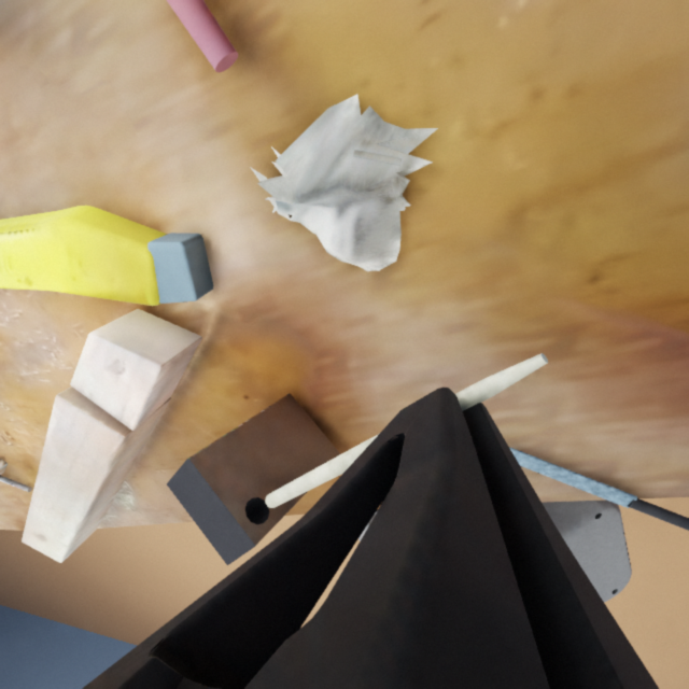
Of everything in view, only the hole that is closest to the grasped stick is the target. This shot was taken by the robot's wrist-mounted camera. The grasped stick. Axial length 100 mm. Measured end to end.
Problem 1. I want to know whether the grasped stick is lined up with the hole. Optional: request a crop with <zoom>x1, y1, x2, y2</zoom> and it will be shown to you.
<zoom>230, 440, 340, 550</zoom>
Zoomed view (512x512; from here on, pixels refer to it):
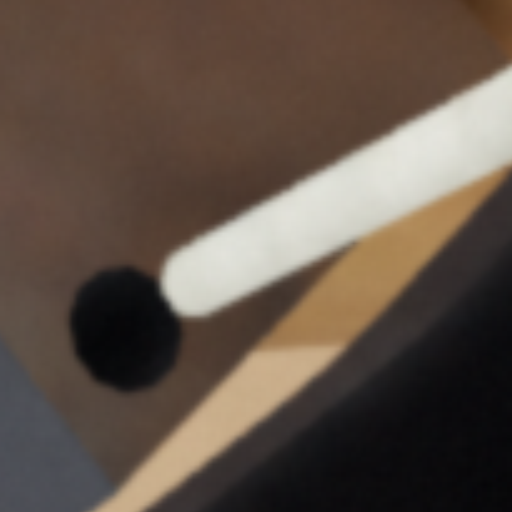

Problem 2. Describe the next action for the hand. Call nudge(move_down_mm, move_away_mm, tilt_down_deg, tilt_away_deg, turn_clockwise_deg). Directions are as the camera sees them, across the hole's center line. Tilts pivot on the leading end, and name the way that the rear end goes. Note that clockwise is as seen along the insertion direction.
nudge(-0.3, -0.2, -6, 3, 0)
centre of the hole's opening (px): x=126, y=328
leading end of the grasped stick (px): x=191, y=282
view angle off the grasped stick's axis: 31.9°
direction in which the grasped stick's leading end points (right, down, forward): [-0.61, 0.50, 0.62]
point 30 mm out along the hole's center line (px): x=335, y=161
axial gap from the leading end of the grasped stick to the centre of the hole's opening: 9.5 mm
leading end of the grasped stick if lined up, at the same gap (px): x=187, y=279
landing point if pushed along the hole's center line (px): x=131, y=330
